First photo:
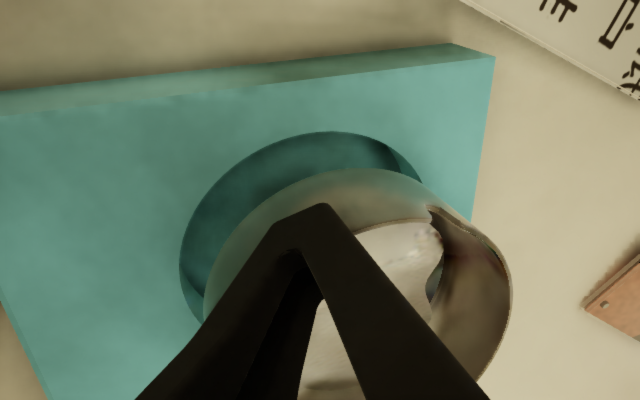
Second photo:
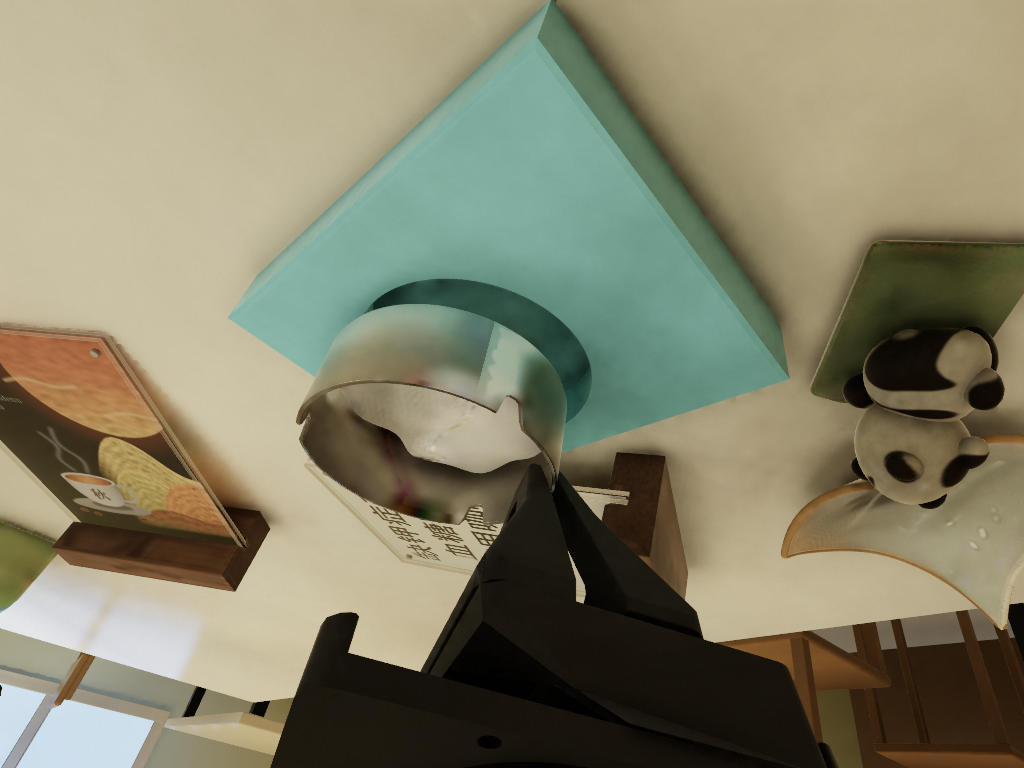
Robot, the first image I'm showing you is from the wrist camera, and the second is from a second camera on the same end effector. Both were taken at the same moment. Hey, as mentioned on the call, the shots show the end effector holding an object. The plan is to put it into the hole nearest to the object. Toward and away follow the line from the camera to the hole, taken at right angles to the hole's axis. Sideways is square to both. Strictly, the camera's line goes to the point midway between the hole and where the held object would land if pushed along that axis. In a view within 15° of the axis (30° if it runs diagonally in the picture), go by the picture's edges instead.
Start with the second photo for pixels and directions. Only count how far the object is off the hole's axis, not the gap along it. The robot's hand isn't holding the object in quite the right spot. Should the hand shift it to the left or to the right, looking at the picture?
It should shift it to the right.
